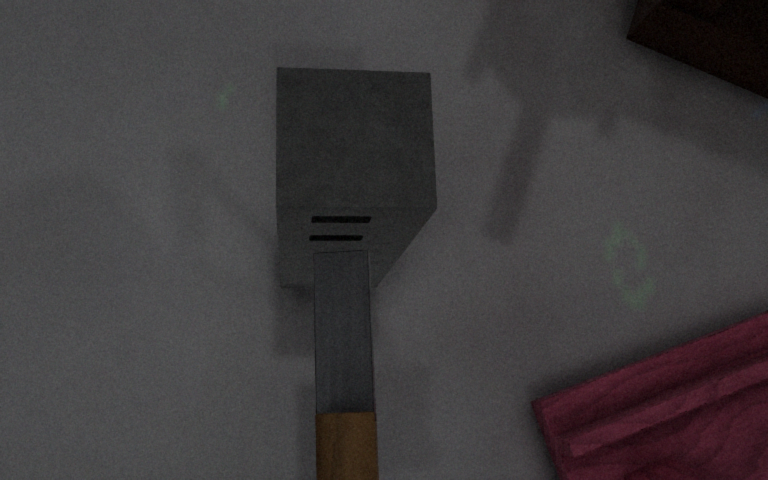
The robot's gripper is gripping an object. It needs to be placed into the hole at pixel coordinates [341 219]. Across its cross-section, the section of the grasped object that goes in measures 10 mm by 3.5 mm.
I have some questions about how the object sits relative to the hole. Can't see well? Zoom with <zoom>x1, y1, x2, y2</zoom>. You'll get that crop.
<zoom>200, 170, 500, 470</zoom>
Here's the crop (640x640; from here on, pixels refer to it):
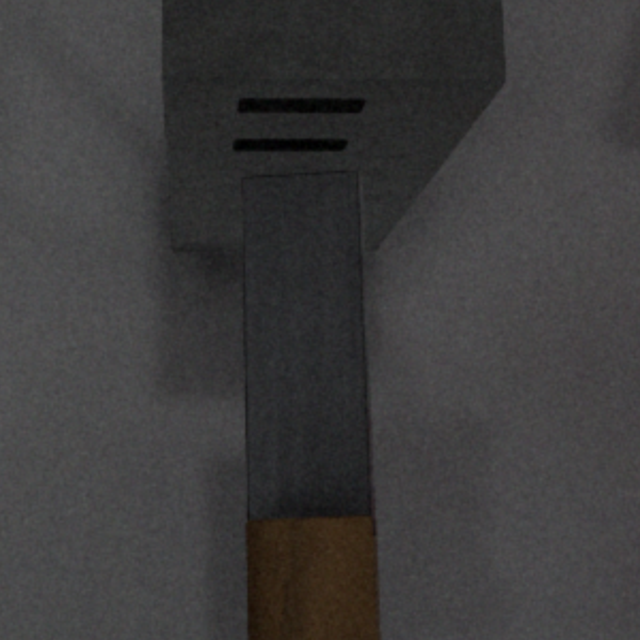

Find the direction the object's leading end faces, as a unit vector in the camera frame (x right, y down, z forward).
[-0.04, -0.97, 0.23]

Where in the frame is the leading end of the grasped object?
[301, 176]

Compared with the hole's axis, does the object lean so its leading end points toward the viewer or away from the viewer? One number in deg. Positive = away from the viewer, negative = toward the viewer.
0

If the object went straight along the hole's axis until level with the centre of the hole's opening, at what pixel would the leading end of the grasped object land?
[300, 87]

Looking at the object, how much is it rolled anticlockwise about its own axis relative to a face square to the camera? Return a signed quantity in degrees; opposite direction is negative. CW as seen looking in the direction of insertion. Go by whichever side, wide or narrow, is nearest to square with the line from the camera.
8

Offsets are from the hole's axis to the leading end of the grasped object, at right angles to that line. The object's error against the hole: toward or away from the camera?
Toward

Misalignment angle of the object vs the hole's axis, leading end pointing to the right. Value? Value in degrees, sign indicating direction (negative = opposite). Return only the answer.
-1

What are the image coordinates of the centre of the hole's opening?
[301, 105]

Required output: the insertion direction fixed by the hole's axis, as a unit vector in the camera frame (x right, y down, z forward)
[-0.03, -0.97, 0.23]

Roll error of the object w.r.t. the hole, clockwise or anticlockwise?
Anticlockwise
